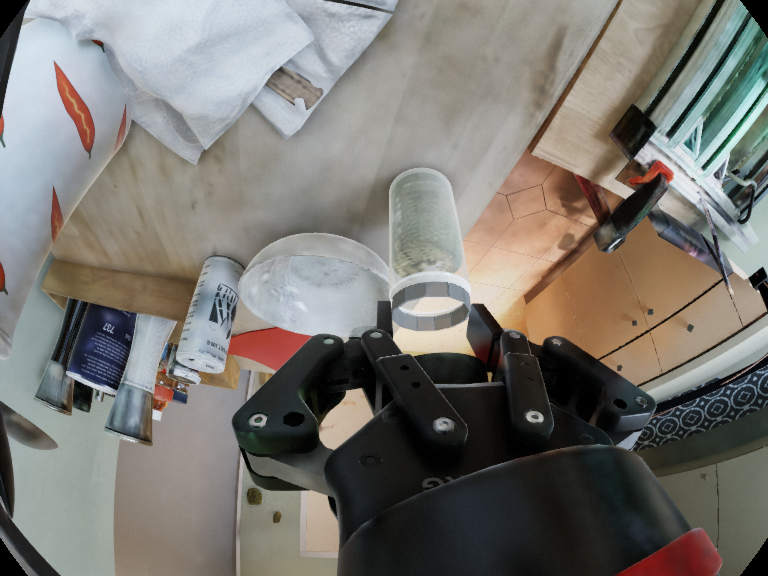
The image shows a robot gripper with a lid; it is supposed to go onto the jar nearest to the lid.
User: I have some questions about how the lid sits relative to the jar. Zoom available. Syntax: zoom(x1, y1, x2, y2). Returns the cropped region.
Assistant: zoom(360, 260, 520, 420)
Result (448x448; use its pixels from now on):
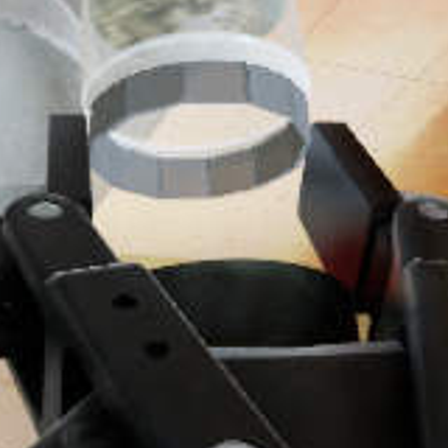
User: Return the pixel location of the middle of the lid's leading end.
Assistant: (210, 324)
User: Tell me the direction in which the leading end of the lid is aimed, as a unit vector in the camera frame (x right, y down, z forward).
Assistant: [0.01, -0.77, 0.63]
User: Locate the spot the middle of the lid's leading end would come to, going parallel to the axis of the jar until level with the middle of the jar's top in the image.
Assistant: (198, 140)
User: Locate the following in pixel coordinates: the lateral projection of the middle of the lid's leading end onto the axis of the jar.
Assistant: (211, 333)
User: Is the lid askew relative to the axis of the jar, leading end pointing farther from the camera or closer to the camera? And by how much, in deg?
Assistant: Farther, 7°
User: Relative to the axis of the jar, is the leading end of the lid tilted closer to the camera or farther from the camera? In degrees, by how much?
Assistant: Farther, 7°
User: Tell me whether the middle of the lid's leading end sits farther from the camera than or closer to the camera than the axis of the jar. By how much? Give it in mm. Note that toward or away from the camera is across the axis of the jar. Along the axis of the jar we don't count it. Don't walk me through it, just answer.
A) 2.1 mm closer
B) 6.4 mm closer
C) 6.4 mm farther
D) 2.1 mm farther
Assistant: B
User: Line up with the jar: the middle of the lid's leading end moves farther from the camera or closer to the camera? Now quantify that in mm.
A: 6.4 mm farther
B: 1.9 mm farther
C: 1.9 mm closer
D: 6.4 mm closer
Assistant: A
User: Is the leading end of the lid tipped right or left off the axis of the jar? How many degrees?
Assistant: Left, 1°
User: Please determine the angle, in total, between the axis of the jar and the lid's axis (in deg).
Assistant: 7°
